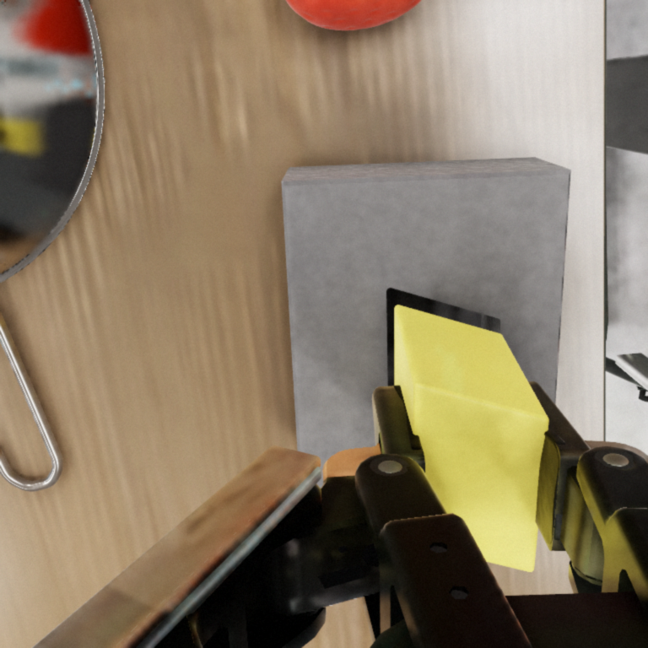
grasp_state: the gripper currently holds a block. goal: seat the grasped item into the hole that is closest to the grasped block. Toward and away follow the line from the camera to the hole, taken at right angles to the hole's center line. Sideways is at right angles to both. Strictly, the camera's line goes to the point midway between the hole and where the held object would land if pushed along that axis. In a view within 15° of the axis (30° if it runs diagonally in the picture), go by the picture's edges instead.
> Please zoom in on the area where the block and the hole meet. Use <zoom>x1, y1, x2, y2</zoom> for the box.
<zoom>278, 210, 648, 580</zoom>
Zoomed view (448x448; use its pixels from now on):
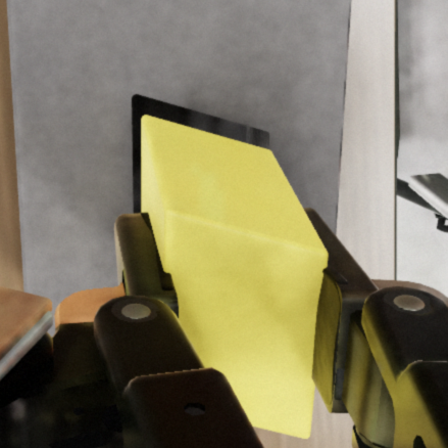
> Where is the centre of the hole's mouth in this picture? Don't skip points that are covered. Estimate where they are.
x=200, y=203
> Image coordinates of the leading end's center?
x=204, y=216
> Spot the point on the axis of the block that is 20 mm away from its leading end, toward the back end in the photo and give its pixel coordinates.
x=221, y=267
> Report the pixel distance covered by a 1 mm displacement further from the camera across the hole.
4.2
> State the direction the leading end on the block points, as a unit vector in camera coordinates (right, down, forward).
[0.00, -0.40, 0.91]
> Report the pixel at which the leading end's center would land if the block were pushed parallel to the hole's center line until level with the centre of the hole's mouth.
x=198, y=201
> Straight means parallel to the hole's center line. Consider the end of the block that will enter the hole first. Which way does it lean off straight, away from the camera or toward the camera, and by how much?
Toward the camera, 5°
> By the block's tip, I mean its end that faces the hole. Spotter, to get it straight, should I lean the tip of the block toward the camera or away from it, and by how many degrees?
Away from the camera, 5°
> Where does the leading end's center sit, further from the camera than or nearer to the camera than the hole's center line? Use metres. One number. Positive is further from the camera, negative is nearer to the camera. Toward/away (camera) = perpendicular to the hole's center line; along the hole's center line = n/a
0.000
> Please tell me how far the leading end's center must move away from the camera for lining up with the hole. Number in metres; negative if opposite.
0.000
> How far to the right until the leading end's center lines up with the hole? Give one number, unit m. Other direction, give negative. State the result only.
0.000
